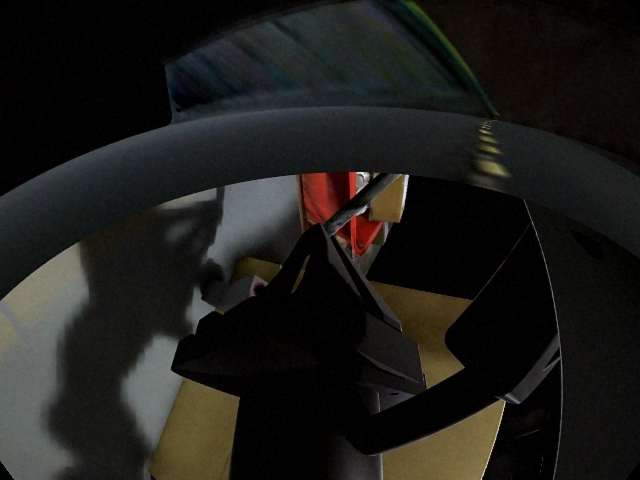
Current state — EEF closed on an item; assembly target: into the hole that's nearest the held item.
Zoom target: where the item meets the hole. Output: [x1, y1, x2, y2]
[220, 230, 320, 330]
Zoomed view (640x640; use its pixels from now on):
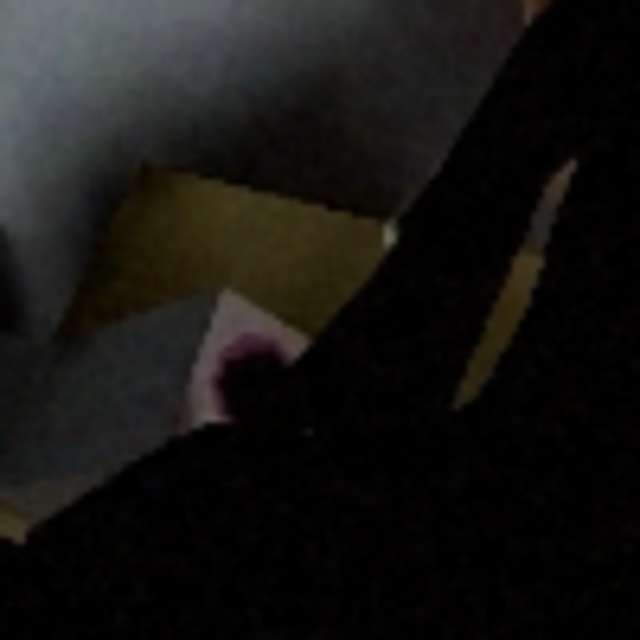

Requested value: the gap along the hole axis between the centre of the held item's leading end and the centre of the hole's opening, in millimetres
25.5

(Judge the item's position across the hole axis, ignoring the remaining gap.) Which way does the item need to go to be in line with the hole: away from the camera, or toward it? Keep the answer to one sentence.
It needs to go toward the camera.

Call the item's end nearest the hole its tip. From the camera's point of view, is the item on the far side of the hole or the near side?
The far side

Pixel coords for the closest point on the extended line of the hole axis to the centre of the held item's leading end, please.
(392, 354)

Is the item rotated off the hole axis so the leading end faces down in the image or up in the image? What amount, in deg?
Unclear from this view: somewhere between 13.0° down and 46.0° down. A closer look or another angle would help.

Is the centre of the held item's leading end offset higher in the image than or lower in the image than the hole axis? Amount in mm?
10.3 mm higher

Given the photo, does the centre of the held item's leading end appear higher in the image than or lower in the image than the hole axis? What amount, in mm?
10.3 mm higher

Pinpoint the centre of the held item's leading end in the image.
(406, 247)

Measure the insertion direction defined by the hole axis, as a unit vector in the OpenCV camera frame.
[-0.71, 0.28, 0.65]

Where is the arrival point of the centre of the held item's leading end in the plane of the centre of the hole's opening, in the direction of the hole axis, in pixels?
(273, 291)

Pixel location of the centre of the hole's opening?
(258, 389)

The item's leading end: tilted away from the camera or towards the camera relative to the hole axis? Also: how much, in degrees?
Unclear from this view: probably between 33.0° towards and 0.0°. I'd look again from closer, or from another side.
